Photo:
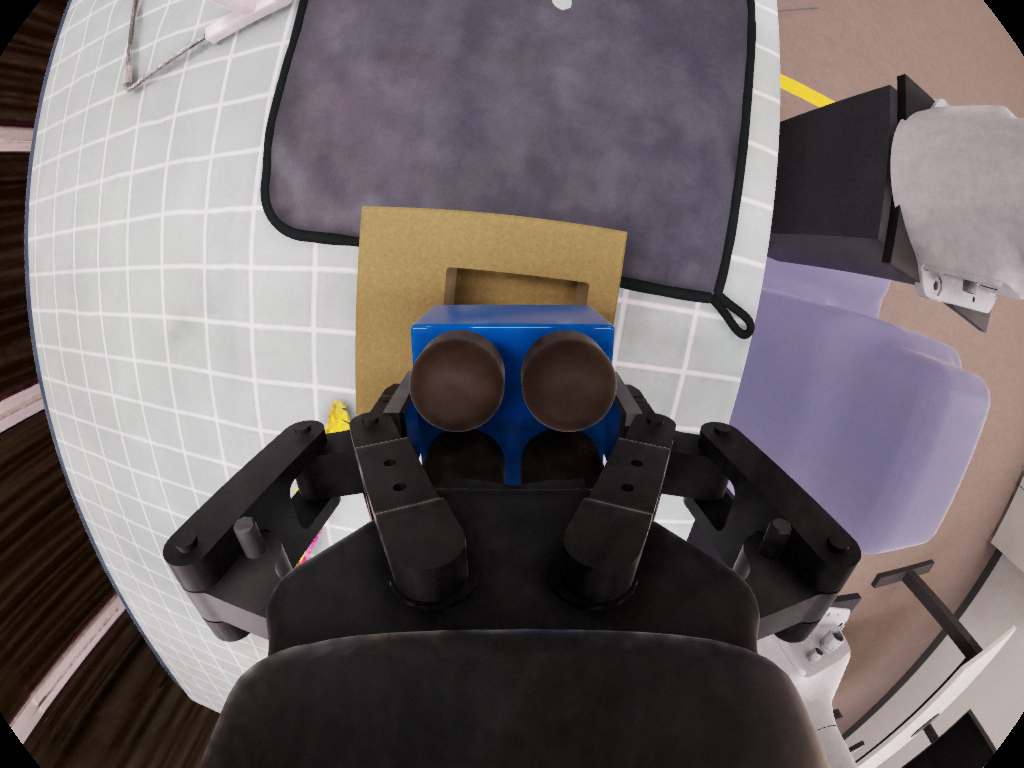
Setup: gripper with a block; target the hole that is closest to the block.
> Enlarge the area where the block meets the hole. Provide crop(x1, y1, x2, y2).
crop(350, 140, 670, 460)
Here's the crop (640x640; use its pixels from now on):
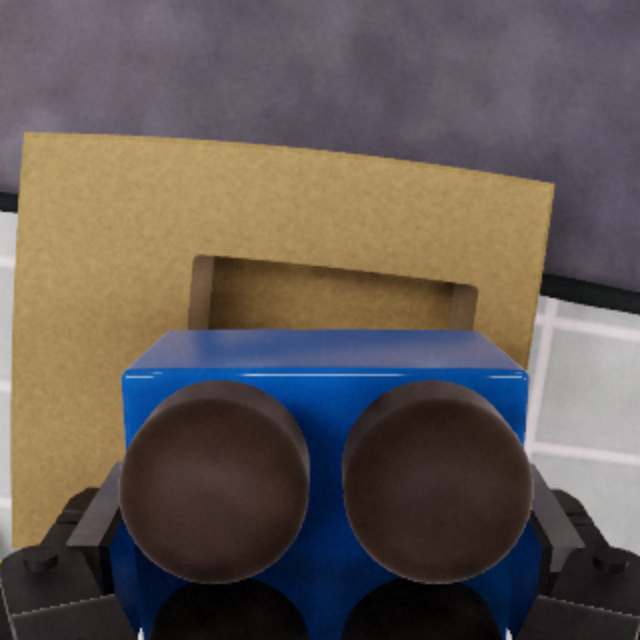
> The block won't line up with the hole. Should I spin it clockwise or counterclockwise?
Spin it 6° clockwise.
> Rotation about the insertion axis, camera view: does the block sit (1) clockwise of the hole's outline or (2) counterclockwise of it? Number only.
2
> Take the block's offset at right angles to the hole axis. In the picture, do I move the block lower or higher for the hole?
Move it higher in the picture.
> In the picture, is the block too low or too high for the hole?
It's too low in the picture.
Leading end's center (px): (323, 481)
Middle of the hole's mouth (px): (321, 407)
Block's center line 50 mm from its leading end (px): (325, 594)
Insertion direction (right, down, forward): [0.01, -0.32, 0.95]
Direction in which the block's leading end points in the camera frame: [-0.01, -0.34, 0.94]
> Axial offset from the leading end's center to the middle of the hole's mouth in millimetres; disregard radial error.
Hard to tell when looking along the axis: roughly 10 to 31 mm. A side view would settle it.
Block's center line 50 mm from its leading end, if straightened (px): (321, 589)
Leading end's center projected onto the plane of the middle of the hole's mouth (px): (324, 445)
